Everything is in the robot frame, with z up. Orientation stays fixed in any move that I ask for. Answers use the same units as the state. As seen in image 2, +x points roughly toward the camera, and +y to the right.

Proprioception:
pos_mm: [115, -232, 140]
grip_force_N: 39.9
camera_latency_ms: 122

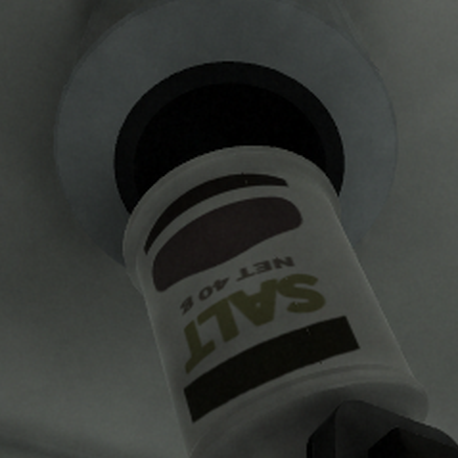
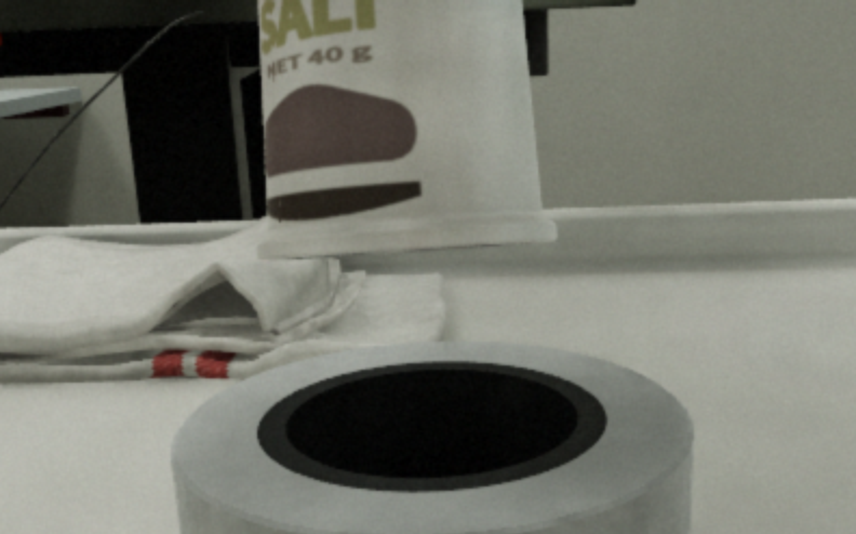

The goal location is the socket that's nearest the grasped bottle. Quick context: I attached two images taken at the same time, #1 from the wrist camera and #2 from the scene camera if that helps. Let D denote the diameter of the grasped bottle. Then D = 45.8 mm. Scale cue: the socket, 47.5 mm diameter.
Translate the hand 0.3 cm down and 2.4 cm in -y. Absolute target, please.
[115, -256, 137]
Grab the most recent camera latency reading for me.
122 ms
